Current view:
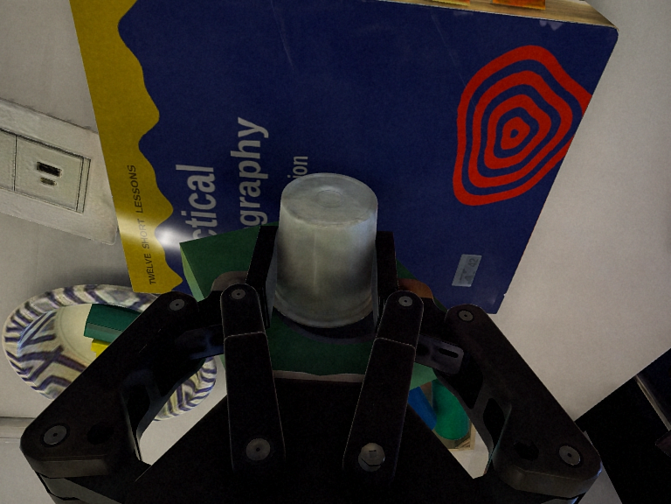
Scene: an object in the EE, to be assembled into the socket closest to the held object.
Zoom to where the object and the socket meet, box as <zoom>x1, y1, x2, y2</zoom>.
<zoom>230, 150, 470, 390</zoom>
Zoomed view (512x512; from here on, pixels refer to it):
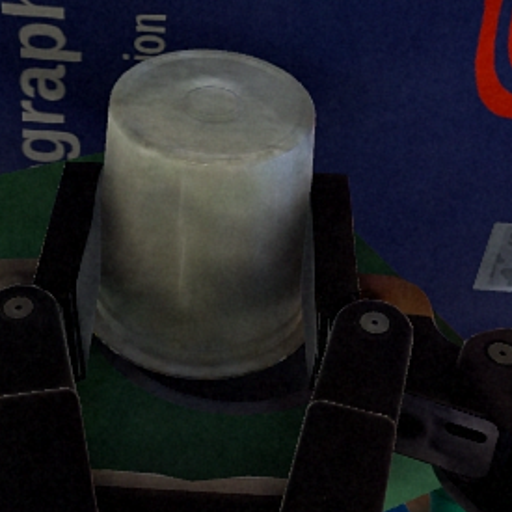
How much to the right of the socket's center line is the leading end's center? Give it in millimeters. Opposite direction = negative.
-6
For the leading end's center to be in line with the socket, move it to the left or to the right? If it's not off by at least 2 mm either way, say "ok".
Right
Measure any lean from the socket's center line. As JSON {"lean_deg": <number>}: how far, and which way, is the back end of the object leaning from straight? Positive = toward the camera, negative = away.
{"lean_deg": 3}
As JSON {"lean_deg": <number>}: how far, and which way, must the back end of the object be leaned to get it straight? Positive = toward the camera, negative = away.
{"lean_deg": -3}
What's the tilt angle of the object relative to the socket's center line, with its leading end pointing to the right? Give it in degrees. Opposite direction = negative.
0
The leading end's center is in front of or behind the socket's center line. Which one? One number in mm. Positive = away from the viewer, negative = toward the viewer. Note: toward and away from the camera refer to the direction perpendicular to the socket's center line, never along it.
4
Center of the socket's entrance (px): (229, 307)
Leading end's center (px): (199, 285)
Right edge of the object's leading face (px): (322, 296)
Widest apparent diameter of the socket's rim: 253 px
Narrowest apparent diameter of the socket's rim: 170 px
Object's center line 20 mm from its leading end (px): (205, 211)
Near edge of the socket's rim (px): (223, 401)
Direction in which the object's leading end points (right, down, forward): [-0.07, 0.76, 0.64]
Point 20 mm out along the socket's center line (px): (237, 229)
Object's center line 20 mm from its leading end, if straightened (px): (205, 207)
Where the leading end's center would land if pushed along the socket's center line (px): (199, 292)
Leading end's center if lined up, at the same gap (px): (230, 301)
